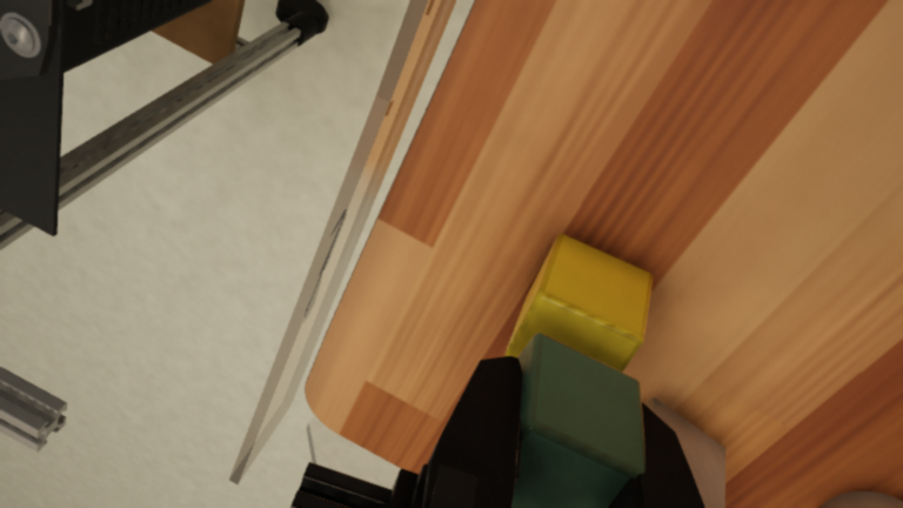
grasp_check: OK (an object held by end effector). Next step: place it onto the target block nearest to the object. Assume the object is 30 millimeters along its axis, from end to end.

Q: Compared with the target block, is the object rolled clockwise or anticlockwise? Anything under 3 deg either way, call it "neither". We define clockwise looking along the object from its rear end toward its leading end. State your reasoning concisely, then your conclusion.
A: Across its leading end, its midline runs from (508, 365) to (609, 414)
Matched to the target block, that would run from (505, 370) to (613, 409)
So it's rolled about 8° clockwise
Final answer: Clockwise
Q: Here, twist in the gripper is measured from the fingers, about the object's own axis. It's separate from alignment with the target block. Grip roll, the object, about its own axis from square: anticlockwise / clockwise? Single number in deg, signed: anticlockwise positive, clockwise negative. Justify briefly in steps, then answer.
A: Across its leading end, its midline runs from (508, 365) to (609, 414)
Square in the fingers, that would run from (505, 371) to (613, 408)
So it's rolled about 9° clockwise
Final answer: -9
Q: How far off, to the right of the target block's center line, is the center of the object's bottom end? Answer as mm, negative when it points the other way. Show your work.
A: Leading end at (559, 390), target block at (568, 354)
Gap along the axis ≈ 13.6 mm
Pushed straight on, it lands at (569, 353)
Its miss has a component of 0.6 px to the right
Scale that way ≈ 3.97 px/mm
Offset = 0.6 / 3.97 = 0.2 mm
Final answer: 0.2
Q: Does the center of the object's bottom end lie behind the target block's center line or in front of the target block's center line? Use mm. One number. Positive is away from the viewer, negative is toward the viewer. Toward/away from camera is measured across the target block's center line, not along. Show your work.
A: Leading end at (559, 390), target block at (568, 354)
Gap along the axis ≈ 13.6 mm
Pushed straight on, it lands at (569, 353)
Its miss has a component of 0.8 px toward the viewer
Scale that way ≈ 2.9 px/mm
Offset = 0.8 / 2.9 = 0.3 mm
Final answer: -0.3
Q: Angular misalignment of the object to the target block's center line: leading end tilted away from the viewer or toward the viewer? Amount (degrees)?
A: 1 deg away
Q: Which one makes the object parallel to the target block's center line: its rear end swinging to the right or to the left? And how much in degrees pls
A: 8 deg left
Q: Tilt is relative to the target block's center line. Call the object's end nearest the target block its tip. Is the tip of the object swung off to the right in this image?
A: No.
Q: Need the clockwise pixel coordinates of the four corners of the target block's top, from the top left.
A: (537, 292), (645, 341), (598, 411), (499, 365)
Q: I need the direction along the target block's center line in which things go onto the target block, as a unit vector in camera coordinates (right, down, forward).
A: [0.31, -0.54, 0.78]
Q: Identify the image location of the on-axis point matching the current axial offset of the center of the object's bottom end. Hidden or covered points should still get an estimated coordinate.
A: (558, 390)
